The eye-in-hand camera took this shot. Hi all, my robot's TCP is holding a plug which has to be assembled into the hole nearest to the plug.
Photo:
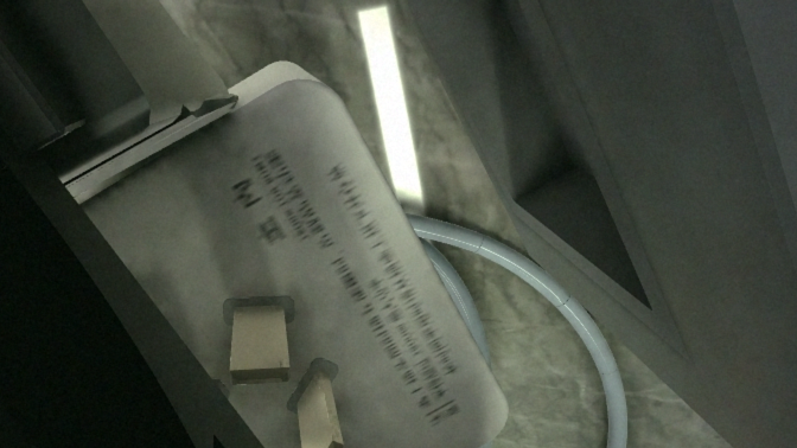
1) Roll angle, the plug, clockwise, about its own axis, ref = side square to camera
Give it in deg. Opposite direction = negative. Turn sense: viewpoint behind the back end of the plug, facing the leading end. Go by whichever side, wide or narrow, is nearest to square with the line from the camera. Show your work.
Across its leading end, its midline runs from x=309, y=64 to x=458, y=330
Square to the camera, that would run from x=309, y=70 to x=470, y=345
So it's rolled about 19° clockwise
Answer: 19
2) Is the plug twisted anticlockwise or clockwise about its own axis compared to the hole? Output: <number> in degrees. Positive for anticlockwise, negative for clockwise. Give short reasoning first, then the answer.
Across its leading end, its midline runs from x=309, y=64 to x=458, y=330
Matched to the hole, that would run from x=310, y=65 to x=456, y=328
So it's rolled about 2° anticlockwise
Answer: 2
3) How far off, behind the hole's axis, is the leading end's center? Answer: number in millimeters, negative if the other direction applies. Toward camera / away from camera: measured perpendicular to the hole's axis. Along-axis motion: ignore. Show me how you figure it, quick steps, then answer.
Leading end at x=390, y=208, hole at x=505, y=112
Gap along the axis ≈ 26.8 mm
Pushed straight in, it lands at x=526, y=127
Its miss has a component of 10.2 px toward the viewer
Scale that way ≈ 1.4 px/mm
Offset = 10.2 / 1.4 = 7.3 mm
Answer: -7.3
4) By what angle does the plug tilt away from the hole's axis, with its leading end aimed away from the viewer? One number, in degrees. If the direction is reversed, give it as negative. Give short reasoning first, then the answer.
If it were straight, the plug would be seen about 90° from end-on
It's seen about 87° from end-on
Its back end leans 90 - 87 = 3° toward the viewer, so its leading end points away from the viewer
Answer: 3
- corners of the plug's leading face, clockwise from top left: x=297, y=58, x=330, y=75, x=517, y=415, x=420, y=276
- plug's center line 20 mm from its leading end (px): x=291, y=266
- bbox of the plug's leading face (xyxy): [297, 58, 517, 415]
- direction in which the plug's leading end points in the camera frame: [0.86, -0.50, -0.05]
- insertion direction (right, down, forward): [0.85, -0.51, -0.09]
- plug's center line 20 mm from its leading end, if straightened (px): x=293, y=267
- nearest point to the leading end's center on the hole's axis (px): x=378, y=189
